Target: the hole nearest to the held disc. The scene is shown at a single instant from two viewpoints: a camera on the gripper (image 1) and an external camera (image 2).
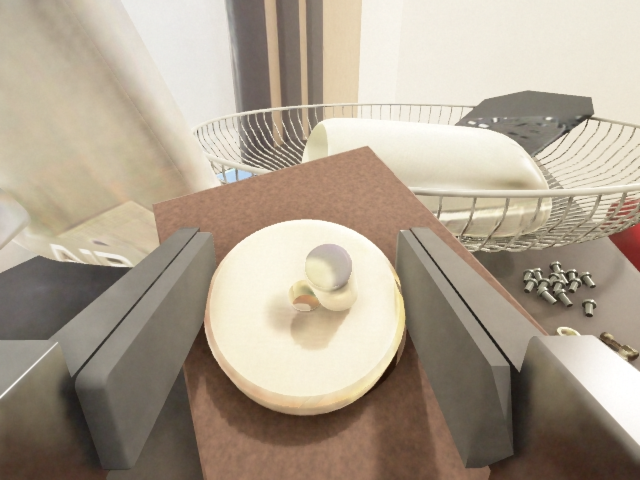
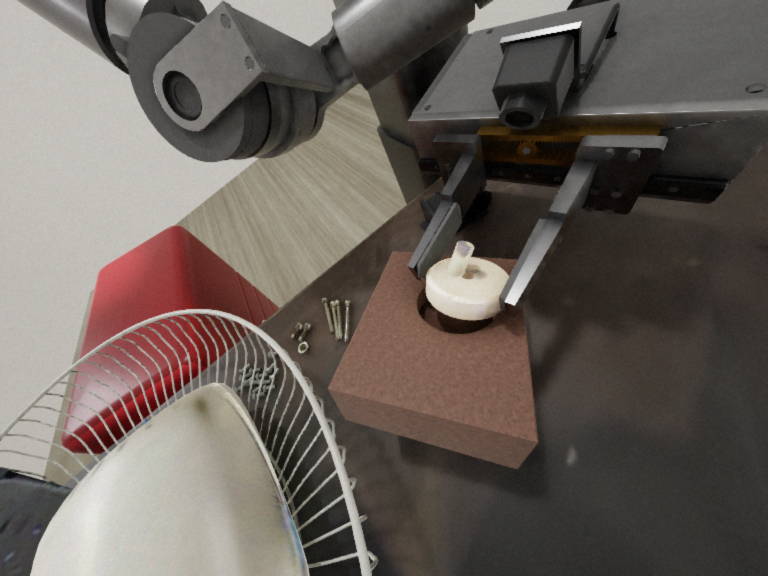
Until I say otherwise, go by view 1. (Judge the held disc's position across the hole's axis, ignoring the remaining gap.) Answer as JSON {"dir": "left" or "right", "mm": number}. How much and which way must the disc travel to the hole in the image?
{"dir": "right", "mm": 3.5}
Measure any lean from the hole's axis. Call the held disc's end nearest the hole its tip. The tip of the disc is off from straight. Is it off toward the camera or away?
away
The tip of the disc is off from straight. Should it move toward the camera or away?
toward
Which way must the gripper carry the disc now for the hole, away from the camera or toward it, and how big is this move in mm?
Away from the camera, 3.1 mm.
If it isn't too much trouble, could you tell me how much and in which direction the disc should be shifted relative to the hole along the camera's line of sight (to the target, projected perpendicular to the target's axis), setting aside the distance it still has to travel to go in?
3.1 mm away from the camera
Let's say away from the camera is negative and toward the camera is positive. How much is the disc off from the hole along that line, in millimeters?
+3.1 mm
